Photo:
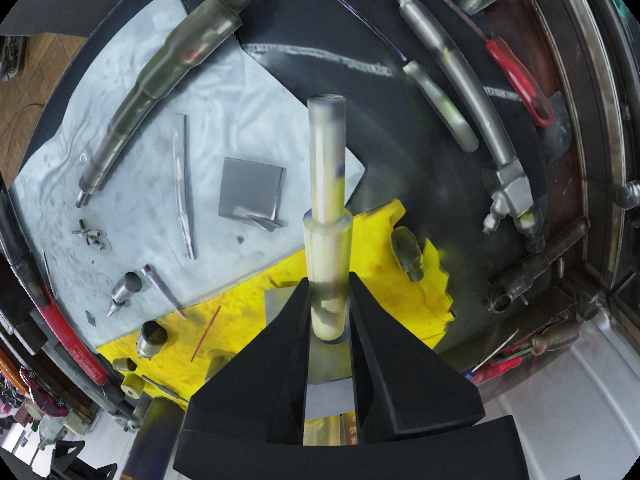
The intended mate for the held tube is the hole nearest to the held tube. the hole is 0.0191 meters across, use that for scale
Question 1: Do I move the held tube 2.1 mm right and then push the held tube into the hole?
No. Tilt the held tube's tail end 18 deg away from the camera, pivoting on its leading end. Then make that move, and slide it straight in.
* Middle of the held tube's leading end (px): (328,327)
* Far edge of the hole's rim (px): (332,320)
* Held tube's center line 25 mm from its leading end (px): (328,303)
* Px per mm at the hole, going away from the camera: 1.2
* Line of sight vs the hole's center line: 44 deg
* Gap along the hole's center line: 4.0 mm
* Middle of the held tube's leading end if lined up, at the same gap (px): (332,327)
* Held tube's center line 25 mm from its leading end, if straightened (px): (327,291)
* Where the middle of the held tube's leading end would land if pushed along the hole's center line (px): (328,332)
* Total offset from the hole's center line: 2.1 mm
